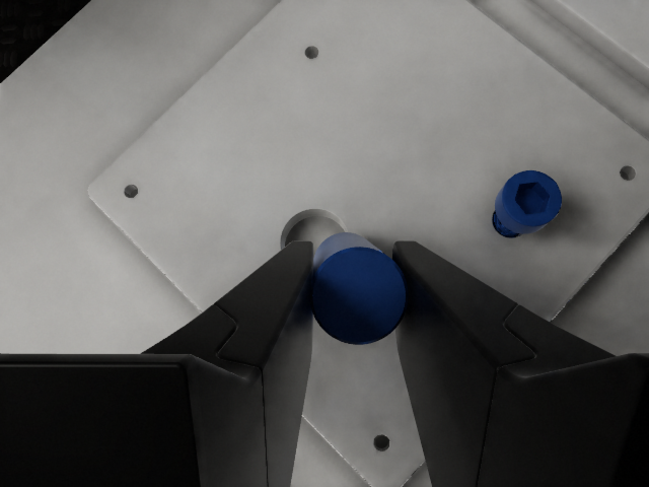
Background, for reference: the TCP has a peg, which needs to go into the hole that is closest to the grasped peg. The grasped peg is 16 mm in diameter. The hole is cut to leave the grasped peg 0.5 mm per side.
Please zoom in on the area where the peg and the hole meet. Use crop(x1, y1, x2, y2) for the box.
crop(240, 90, 510, 360)
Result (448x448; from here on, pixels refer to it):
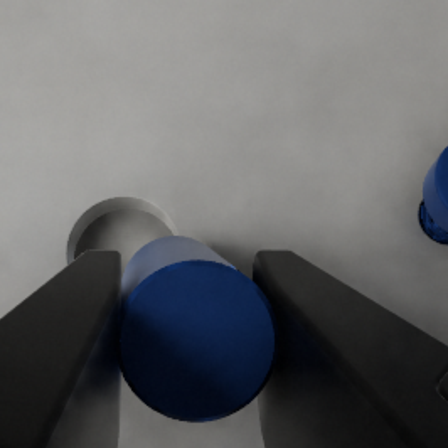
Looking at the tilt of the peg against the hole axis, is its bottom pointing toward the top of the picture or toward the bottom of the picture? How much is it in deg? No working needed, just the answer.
16° up
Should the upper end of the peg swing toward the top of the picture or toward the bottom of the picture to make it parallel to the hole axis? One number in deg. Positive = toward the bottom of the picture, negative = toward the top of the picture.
-16
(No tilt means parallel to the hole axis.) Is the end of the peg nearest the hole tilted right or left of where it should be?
left
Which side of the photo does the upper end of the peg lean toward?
The right.
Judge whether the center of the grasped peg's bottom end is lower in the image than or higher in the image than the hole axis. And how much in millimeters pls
6.7 mm lower
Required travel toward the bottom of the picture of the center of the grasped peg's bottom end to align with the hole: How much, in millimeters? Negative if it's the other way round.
-6.7
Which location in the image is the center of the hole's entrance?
(123, 251)
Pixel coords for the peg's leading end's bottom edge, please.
(174, 343)
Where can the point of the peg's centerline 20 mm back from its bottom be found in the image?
(181, 306)
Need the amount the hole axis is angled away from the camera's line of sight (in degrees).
13
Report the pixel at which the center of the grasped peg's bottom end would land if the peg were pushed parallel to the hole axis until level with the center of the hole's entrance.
(175, 293)
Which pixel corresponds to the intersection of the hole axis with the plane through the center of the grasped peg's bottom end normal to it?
(120, 246)
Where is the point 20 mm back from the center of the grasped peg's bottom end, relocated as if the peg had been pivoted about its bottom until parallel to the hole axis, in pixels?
(169, 263)
